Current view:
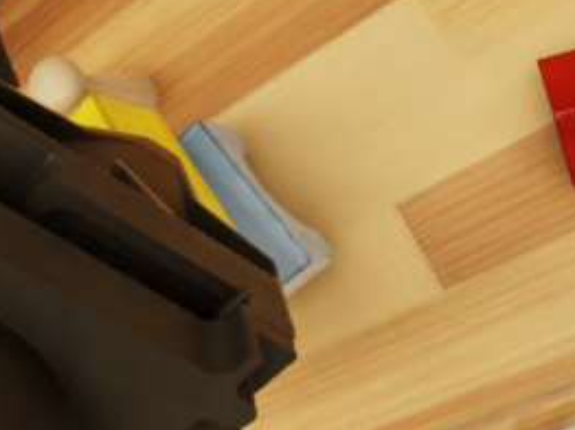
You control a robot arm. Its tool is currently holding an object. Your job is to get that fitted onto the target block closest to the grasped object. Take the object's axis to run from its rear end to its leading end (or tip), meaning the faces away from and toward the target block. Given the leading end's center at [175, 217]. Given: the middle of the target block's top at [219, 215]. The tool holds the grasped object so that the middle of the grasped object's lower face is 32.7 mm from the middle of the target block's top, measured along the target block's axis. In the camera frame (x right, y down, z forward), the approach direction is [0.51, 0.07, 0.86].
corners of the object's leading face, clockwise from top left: [159, 112], [264, 267], [192, 335], [103, 177]
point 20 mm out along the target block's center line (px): [193, 216]
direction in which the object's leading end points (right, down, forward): [0.67, 0.18, 0.72]
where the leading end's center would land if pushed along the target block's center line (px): [221, 216]
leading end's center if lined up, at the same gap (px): [173, 217]
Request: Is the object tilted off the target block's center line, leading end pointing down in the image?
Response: yes
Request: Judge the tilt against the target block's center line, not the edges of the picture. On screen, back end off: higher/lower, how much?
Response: Higher, 7°
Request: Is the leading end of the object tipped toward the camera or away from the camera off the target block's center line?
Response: toward
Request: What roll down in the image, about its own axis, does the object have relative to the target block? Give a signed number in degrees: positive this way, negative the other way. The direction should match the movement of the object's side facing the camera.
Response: -2
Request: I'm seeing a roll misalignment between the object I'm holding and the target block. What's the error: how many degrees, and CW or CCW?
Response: 2° CCW
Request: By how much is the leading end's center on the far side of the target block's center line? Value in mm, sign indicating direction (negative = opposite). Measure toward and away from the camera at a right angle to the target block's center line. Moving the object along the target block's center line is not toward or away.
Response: -0.4
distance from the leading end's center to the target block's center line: 0.5 mm
